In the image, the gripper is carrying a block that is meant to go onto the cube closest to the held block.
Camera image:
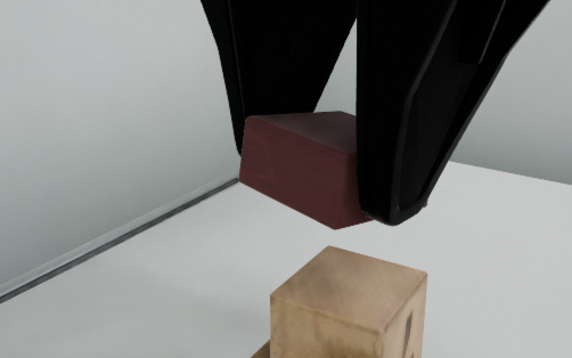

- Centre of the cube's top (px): (351, 281)
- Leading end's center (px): (332, 195)
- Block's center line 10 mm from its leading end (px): (339, 150)
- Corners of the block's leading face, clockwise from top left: (236, 182), (331, 167), (428, 208), (334, 232)
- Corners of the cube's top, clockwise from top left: (267, 293), (327, 243), (429, 270), (382, 329)
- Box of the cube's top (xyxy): [267, 243, 429, 329]
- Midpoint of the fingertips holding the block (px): (356, 168)
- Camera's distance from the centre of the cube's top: 16.1 cm
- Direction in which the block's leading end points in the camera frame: [-0.15, 0.96, 0.22]
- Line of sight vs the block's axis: 71 deg
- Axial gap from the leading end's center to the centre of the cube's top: 27.7 mm
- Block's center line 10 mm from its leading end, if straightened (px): (333, 150)
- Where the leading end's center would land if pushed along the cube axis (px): (330, 309)

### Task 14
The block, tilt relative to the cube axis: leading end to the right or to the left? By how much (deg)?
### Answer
Left, 7 deg

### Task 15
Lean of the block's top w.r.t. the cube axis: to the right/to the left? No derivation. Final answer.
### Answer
Right

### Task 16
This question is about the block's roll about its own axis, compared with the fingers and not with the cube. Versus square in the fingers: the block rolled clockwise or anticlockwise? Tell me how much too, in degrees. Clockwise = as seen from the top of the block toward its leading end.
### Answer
Clockwise, 2 deg

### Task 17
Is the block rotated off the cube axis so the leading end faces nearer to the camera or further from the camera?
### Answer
Nearer

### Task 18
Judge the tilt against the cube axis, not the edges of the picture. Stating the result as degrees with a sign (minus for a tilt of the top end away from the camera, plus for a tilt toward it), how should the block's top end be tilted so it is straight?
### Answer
+4°

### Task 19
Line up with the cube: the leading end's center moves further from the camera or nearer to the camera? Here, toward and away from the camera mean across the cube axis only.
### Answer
Further

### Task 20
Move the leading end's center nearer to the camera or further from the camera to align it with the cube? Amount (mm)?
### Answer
Further, 12.5 mm

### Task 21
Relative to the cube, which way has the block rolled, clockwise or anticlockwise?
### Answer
Clockwise

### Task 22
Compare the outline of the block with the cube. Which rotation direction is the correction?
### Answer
Counterclockwise
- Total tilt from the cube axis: 8 deg
